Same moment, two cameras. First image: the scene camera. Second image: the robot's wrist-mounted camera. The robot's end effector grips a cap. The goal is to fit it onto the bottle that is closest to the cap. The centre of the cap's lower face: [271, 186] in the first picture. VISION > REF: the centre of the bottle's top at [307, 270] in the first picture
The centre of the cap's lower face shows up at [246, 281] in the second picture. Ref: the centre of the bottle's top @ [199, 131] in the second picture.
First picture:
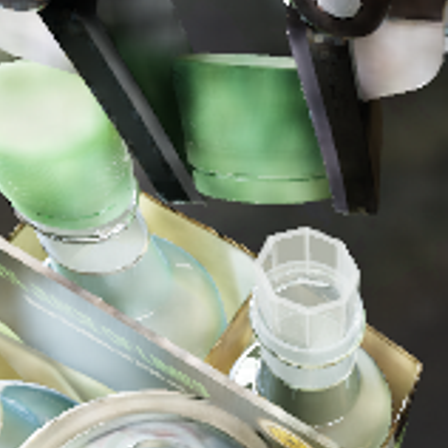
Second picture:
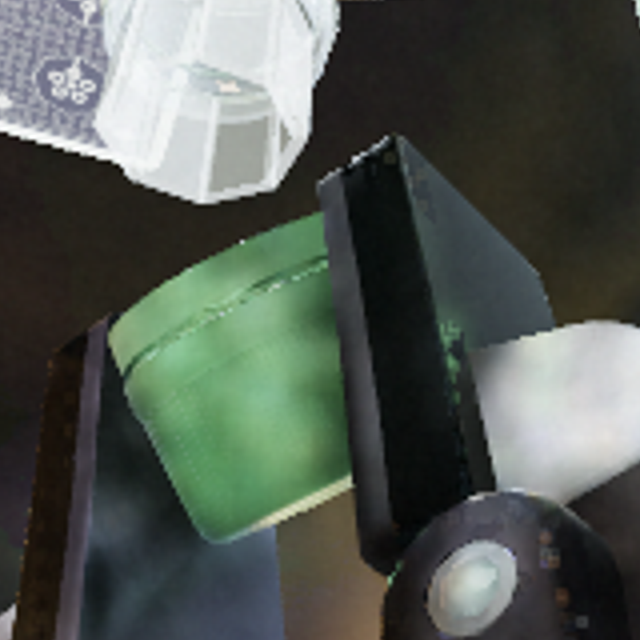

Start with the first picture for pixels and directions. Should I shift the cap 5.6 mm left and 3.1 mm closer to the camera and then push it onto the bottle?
Not yet. That move goes the wrong way. Tilt the cap's back end 4 degrees right and 38 degrees closer to the camera, pivoting on its leading end. Shift the cap 5.6 mm right and 3.1 mm closer to the camera. Then push it straight on.
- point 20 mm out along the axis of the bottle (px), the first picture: [305, 202]
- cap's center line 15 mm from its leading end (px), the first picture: [258, 87]
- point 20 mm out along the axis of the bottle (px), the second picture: [174, 295]
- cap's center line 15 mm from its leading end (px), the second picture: [329, 442]
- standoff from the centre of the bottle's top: 19.5 mm
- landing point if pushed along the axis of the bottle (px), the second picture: [262, 120]
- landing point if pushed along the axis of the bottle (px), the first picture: [278, 255]
